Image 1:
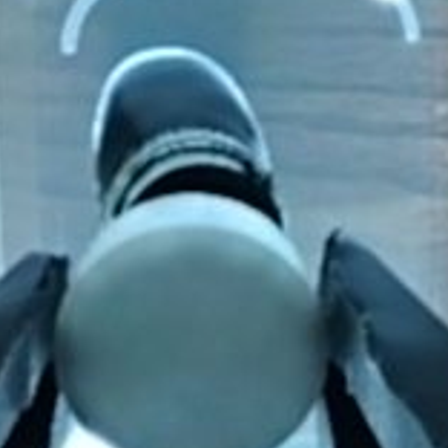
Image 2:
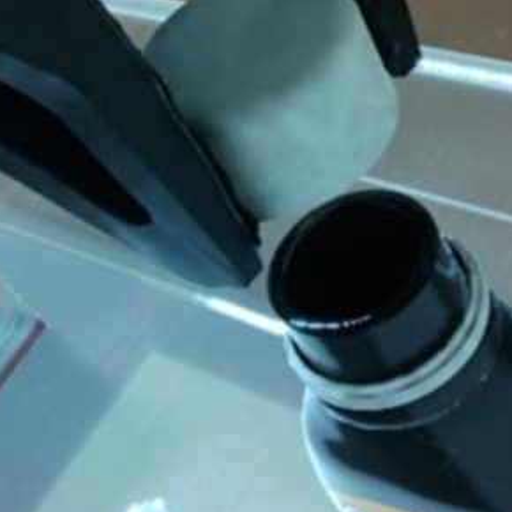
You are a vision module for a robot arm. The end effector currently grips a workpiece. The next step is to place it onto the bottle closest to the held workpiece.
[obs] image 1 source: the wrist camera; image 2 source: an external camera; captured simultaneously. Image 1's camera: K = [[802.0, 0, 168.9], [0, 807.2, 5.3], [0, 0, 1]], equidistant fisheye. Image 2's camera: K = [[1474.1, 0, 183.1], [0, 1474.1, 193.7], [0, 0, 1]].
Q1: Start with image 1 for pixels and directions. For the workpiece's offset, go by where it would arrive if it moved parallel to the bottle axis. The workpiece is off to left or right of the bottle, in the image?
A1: Left
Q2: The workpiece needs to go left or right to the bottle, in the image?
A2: Right
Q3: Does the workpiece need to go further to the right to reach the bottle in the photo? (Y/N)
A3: Y
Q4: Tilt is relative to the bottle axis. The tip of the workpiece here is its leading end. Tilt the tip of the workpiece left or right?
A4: Left
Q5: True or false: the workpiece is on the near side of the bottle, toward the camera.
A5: False
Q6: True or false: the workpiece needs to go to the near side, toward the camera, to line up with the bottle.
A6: True
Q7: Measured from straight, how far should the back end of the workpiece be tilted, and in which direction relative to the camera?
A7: 2°, away from the camera
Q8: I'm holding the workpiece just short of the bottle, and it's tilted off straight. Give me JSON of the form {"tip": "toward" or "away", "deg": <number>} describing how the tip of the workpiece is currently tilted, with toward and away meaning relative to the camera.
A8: {"tip": "away", "deg": 2}
